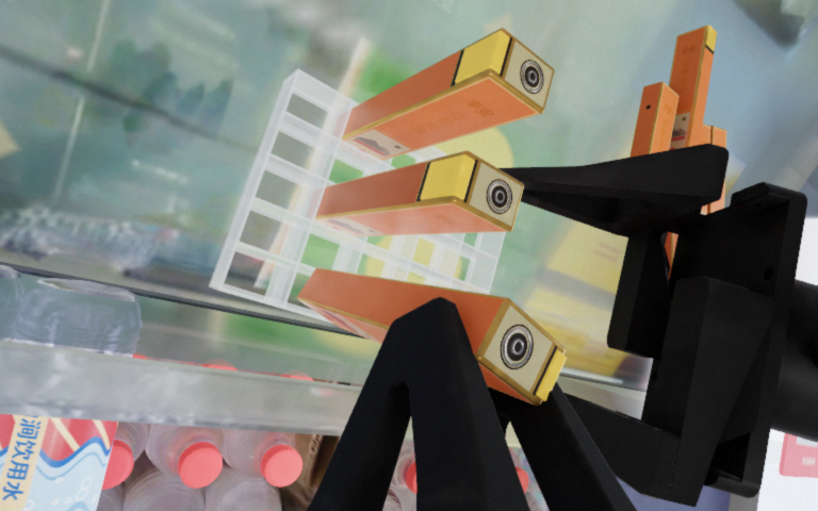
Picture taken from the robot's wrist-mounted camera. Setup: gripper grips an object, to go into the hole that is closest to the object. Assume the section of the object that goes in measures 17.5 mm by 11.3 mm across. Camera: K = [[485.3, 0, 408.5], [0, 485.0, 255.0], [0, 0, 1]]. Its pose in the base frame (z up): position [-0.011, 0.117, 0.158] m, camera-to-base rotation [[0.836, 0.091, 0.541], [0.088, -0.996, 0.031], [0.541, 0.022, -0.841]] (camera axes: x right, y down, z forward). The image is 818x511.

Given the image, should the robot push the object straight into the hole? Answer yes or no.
No. Twist the object 16° counterclockwise, as seen from its rear end. Then push it straight in.

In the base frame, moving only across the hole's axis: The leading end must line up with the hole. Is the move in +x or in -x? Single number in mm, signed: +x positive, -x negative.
-0.1

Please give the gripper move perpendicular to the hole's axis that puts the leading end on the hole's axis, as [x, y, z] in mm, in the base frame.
[-0.1, 0.4, 0.0]

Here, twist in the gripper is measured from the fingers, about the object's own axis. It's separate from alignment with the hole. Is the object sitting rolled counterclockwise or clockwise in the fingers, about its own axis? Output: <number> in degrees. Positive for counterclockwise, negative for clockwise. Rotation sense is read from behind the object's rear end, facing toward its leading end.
-12

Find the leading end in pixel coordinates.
(328, 297)

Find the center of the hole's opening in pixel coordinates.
(319, 294)

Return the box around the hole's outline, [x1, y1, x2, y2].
[285, 265, 350, 322]

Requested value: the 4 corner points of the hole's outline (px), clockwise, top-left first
(299, 265), (350, 283), (338, 322), (285, 306)

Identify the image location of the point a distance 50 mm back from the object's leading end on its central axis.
(419, 323)

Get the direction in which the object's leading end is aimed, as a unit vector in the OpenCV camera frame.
[-0.53, -0.04, 0.84]

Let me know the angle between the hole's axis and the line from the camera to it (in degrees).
23°

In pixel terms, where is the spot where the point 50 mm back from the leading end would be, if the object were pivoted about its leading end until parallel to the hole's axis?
(421, 319)

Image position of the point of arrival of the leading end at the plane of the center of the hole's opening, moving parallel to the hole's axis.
(319, 295)
